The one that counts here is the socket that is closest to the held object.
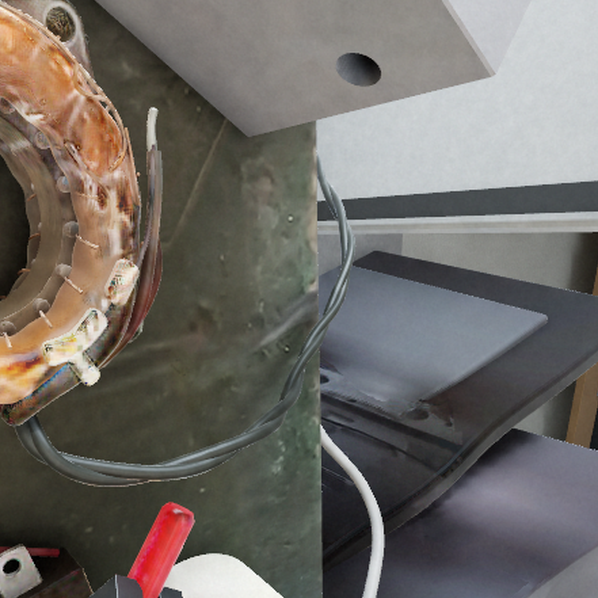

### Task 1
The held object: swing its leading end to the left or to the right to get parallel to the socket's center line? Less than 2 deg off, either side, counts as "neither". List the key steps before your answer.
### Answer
Leading end at (181, 508)
10 mm back along its center line: (162, 546)
If it were straight, that would be at (163, 547)
The difference has a component of 0.8 px to the left
At about 4.31 px/mm, that's 0.8 / 4.31 = 0.2 mm
Its back end leans asin(0.2 / 10) = 1° that way, so its leading end points to the right
=> neither
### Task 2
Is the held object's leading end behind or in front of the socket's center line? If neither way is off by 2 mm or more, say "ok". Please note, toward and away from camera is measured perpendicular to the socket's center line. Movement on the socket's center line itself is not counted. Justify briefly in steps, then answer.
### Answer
Leading end at (181, 508), socket at (358, 70)
Gap along the axis ≈ 108.8 mm
Pushed straight in, it lands at (387, 57)
Its miss has a component of 22.7 px toward the viewer
Scale that way ≈ 3.07 px/mm
Offset = 22.7 / 3.07 = 7.4 mm
=> In front
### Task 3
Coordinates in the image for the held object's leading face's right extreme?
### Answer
(197, 516)
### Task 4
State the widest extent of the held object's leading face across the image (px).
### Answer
36
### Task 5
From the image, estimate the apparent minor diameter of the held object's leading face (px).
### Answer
6
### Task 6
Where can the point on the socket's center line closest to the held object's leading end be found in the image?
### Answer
(164, 495)
